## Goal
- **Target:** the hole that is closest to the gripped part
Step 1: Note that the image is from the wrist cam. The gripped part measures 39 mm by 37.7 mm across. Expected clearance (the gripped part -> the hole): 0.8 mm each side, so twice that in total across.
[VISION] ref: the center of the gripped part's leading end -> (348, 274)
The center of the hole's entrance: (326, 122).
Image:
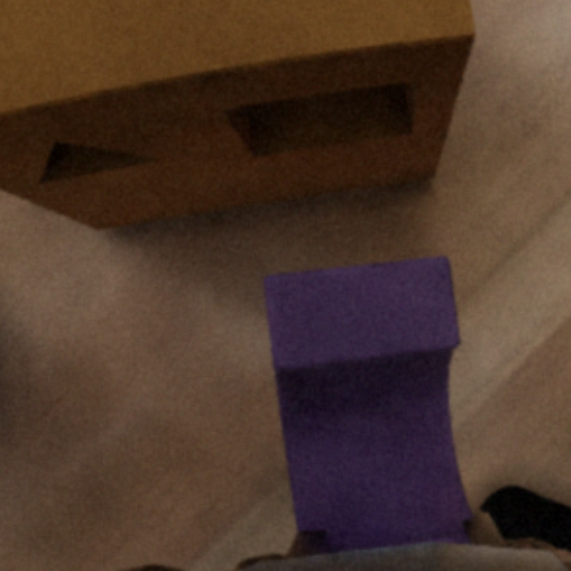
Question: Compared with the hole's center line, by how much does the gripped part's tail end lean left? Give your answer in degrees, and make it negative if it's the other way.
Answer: 1.2
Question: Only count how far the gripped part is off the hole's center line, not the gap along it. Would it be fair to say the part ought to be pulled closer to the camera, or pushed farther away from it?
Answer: pulled
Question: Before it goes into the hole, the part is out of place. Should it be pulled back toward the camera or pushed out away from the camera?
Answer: Pulled back
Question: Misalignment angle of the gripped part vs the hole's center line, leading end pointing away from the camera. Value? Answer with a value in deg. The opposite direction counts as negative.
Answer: 0.2
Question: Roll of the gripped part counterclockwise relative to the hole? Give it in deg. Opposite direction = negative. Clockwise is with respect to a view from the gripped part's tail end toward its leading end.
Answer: -8.0
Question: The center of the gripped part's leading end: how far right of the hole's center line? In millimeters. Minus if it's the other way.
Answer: 0
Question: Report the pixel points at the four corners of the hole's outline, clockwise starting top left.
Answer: (220, 109), (418, 81), (412, 134), (253, 157)
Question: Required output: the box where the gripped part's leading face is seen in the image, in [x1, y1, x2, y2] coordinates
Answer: [262, 254, 450, 292]
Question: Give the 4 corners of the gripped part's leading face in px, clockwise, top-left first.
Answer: (262, 274), (450, 254), (416, 275), (265, 292)
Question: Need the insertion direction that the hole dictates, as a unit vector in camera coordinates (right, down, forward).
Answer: [-0.15, -0.99, 0.07]
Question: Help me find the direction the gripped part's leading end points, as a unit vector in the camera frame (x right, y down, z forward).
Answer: [-0.13, -0.99, 0.08]
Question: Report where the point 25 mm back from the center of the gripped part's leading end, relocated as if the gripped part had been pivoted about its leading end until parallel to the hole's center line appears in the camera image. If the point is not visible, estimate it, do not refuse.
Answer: (365, 387)
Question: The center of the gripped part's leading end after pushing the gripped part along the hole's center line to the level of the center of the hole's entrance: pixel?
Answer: (329, 129)
